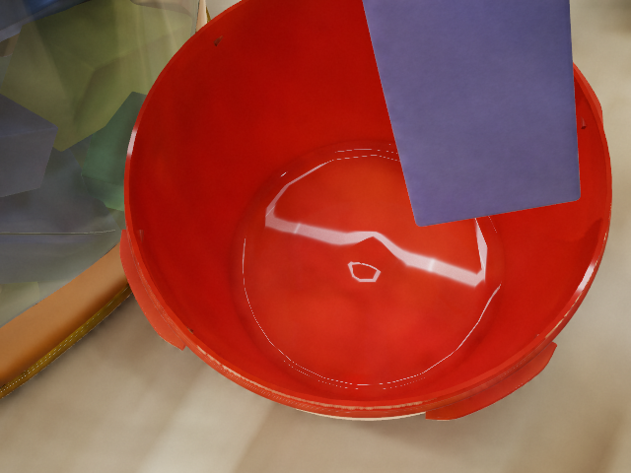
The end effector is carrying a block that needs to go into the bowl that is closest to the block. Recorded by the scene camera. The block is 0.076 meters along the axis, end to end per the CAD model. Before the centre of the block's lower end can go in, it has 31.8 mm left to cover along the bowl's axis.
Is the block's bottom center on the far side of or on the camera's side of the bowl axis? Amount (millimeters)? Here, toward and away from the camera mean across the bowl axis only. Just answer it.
Camera's side, 12.0 mm
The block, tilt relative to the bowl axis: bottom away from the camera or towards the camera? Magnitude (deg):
Towards, 20°
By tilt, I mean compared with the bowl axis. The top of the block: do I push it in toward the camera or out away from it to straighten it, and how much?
In toward the camera, 20 degrees
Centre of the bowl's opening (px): (364,165)
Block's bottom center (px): (487,163)
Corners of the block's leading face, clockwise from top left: (405,129), (553,100), (582,202), (416,231)
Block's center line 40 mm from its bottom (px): (466,25)
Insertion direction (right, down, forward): [0.06, 0.38, 0.92]
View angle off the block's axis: 47°
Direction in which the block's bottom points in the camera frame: [0.24, 0.67, 0.70]
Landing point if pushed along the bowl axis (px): (474,216)
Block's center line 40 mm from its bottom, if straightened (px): (510,73)
